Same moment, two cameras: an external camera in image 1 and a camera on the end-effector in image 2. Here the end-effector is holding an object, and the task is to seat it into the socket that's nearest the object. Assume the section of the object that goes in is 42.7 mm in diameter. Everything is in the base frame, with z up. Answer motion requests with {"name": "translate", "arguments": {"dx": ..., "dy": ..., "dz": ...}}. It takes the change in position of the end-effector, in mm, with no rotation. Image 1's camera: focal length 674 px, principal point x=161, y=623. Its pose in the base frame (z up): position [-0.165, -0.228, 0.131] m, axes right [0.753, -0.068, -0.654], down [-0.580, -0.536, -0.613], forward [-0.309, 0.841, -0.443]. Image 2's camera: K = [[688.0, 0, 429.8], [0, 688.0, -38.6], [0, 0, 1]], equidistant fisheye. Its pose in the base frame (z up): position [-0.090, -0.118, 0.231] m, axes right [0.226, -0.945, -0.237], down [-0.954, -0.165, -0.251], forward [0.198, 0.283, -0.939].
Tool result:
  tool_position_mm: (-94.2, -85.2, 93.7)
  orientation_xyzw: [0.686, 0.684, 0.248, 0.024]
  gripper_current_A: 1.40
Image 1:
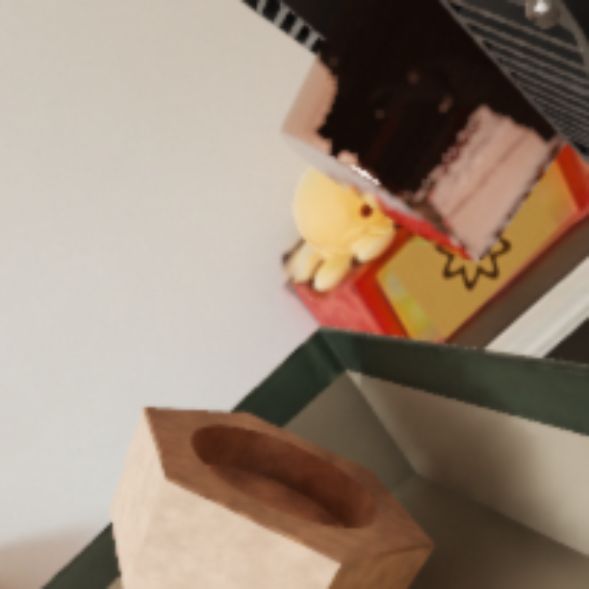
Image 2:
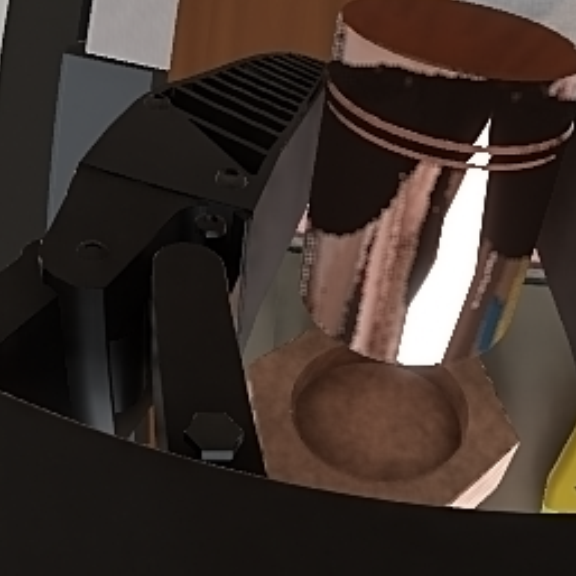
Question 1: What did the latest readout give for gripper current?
1.40 A

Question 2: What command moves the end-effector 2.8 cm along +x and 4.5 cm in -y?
{"name": "translate", "arguments": {"dx": 28.0, "dy": -45.0, "dz": 0.0}}
